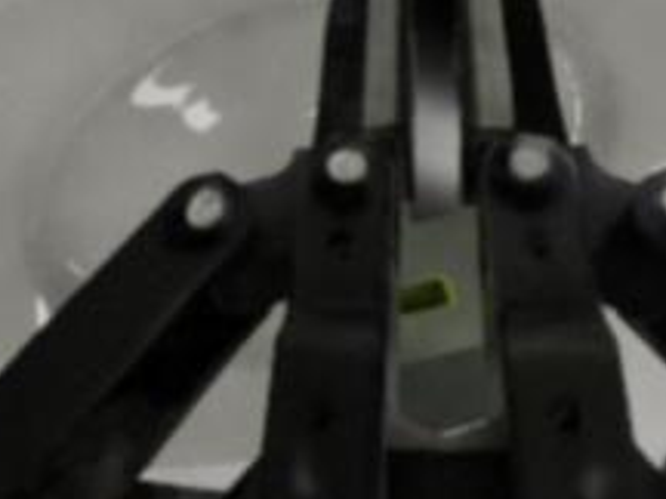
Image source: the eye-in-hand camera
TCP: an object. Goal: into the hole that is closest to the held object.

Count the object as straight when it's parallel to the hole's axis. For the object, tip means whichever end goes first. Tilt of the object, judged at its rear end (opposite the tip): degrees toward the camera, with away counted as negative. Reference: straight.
2°

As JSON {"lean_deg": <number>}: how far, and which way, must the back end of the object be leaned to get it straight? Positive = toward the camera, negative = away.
{"lean_deg": -2}

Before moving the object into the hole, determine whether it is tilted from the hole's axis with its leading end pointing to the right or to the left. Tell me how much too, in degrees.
7 degrees right

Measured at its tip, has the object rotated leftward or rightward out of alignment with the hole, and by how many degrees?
Rightward, 7°

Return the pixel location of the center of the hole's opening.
[416, 297]

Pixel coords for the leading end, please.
[432, 213]

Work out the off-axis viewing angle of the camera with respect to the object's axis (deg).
35

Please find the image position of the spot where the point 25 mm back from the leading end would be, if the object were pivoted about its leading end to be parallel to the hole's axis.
[446, 139]

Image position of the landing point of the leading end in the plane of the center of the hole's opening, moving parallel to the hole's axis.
[415, 297]
